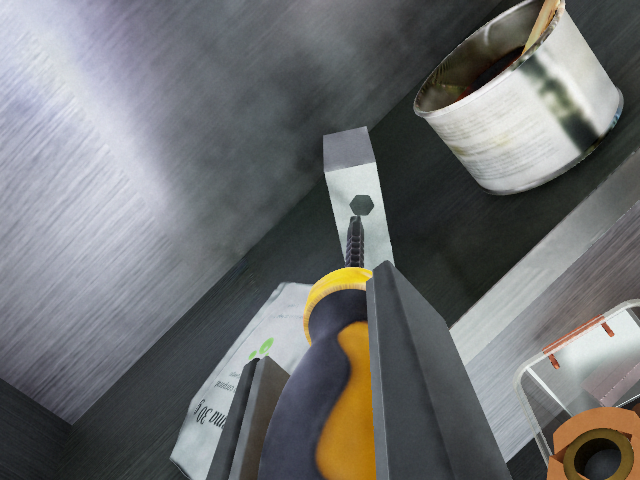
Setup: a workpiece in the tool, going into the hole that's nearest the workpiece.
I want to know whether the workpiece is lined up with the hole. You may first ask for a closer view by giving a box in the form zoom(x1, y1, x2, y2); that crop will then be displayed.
zoom(290, 180, 390, 280)
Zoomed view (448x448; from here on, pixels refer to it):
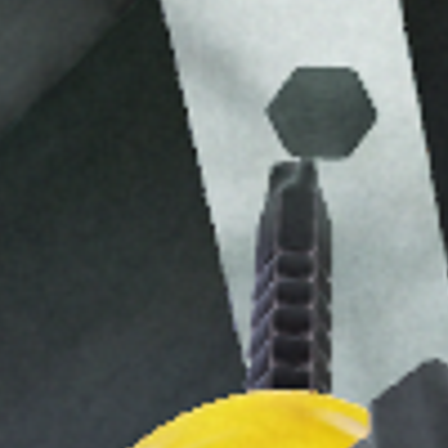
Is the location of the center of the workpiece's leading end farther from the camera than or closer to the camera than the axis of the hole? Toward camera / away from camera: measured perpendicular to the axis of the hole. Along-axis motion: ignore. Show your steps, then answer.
Leading end at (297, 164), hole at (322, 113)
Gap along the axis ≈ 4.7 mm
Pushed straight in, it lands at (294, 141)
Its miss has a component of 24.0 px farther from the camera
Scale that way ≈ 10.34 px/mm
Offset = 24.0 / 10.34 = 2.3 mm
=> Farther
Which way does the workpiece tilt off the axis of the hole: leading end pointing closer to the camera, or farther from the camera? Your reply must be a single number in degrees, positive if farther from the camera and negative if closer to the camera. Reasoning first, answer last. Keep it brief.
If it were straight, the workpiece would be seen about 25° from end-on
It's seen about 21° from end-on
Its rear end leans 25 - 21 = 4° closer to the camera, so its leading end points farther from the camera
=> 4
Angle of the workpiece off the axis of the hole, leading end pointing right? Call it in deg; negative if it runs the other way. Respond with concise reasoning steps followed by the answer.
Leading end at (297, 164)
30 mm back along its center line: (293, 304)
If it were straight, that would be at (320, 331)
The difference has a component of 23.0 px left
At about 13.22 px/mm, that's 23.0 / 13.22 = 1.7 mm
Its rear end leans asin(1.7 / 30) = 3° that way, so its leading end points right
=> 3
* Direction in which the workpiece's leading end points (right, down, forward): [0.07, -0.39, 0.92]
